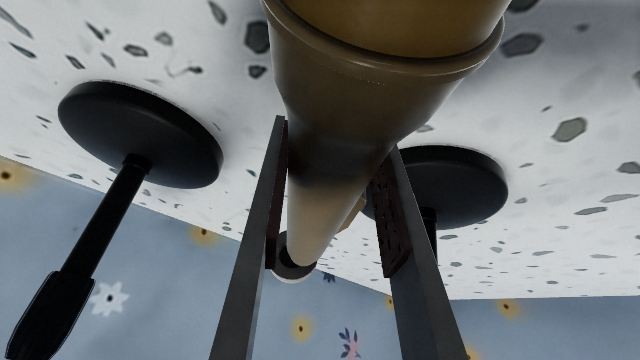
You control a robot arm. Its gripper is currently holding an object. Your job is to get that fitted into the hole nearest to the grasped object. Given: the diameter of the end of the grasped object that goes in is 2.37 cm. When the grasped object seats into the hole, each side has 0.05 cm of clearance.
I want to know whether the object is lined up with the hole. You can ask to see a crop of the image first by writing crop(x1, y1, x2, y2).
crop(250, 210, 350, 310)
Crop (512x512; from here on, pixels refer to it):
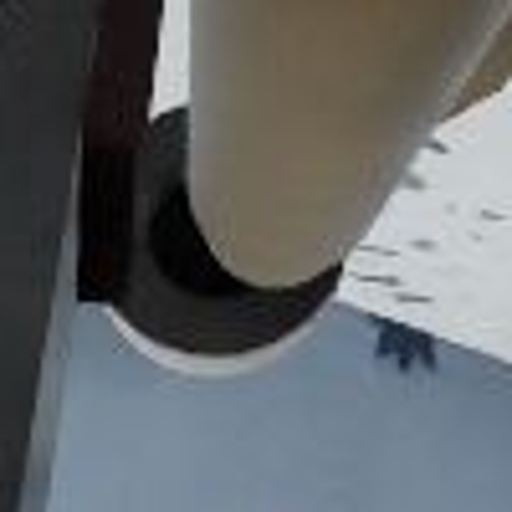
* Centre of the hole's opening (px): (219, 222)
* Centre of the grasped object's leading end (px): (273, 218)
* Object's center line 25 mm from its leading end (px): (287, 171)
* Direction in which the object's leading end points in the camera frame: [-0.14, 0.49, 0.86]

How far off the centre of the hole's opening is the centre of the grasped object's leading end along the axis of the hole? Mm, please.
Unclear at this size: about 0 to 22 mm. A closer look would settle it.
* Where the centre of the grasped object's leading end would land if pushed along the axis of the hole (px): (271, 238)
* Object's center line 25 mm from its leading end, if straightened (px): (277, 168)

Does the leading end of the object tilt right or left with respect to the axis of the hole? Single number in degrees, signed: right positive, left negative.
-3.5

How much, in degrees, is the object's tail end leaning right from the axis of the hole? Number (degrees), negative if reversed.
3.5

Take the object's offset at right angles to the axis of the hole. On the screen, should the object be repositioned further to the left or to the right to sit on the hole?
It should be repositioned further to the left.

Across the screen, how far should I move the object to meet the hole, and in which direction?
8.8 mm to the left

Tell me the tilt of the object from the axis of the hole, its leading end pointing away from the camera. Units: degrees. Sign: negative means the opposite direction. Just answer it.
1.1

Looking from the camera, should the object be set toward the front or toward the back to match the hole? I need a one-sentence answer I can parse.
It should be set toward the back.
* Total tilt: 3.7°
